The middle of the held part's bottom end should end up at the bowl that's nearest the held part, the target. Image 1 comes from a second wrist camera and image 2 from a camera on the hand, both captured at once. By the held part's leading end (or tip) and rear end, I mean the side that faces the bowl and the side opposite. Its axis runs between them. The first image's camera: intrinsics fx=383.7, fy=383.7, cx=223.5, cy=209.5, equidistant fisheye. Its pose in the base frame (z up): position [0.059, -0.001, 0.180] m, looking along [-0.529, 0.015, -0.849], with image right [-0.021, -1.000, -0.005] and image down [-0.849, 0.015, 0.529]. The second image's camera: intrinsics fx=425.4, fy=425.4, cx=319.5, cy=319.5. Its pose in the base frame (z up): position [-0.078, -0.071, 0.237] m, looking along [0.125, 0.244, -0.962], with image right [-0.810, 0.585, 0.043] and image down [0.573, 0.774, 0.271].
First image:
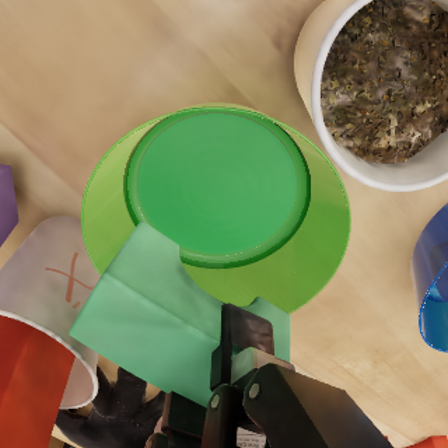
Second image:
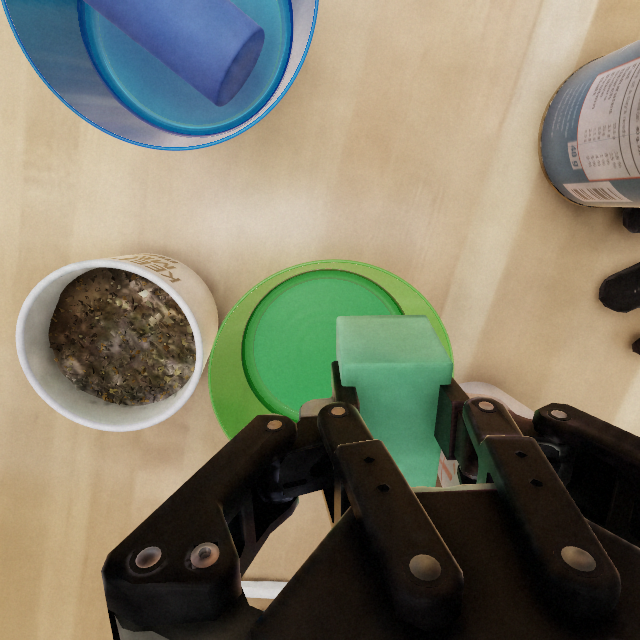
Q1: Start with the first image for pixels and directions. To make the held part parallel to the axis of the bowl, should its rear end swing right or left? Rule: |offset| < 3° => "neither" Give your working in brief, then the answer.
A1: Leading end at (196, 297)
30 mm back along its center line: (180, 346)
If it were straight, that would be at (191, 353)
The difference has a component of 10.8 px left
At about 2.72 px/mm, that's 10.8 / 2.72 = 4.0 mm
Its rear end leans asin(4.0 / 30) = 8° that way, so its leading end points right
Answer: right
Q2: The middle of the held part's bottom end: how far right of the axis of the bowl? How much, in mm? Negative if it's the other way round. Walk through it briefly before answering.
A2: Leading end at (196, 297), bowl at (214, 242)
Gap along the axis ≈ 16.0 mm
Pushed straight in, it lands at (198, 273)
Its miss has a component of 14.5 px left
Scale that way ≈ 2.26 px/mm
Offset = 14.5 / 2.26 = 6.4 mm
Answer: -6.4
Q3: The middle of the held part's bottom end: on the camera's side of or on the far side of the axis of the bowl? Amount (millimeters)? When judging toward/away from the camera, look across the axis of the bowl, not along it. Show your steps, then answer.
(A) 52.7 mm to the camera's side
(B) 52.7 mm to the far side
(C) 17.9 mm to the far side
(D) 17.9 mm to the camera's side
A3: The first image: leading end at (196, 297), bowl at (214, 242)
The second image: leading end at (377, 389), bowl at (332, 382)
Let g be the gap along the axis, d the offset away from the first image's camera, and s the offset to the right in the first image
s ≈ -6.4 mm
In the first image it looks 23.8 mm out along the axis: 0.6 g + 0.8 d + 0.03 s = 23.8
In the second image it looks 19.1 mm across the axis (right is positive): 0.94 d - 0.35 s = 19.1
Solving: g = 16.1 mm, d = 17.9 mm
Answer: C
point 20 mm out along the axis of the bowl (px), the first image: (213, 273)
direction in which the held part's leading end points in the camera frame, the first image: [0.13, -0.42, 0.90]
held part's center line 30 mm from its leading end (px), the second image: (387, 435)
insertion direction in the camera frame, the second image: [-0.04, -0.27, 0.96]
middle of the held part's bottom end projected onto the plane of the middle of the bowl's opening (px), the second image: (371, 375)
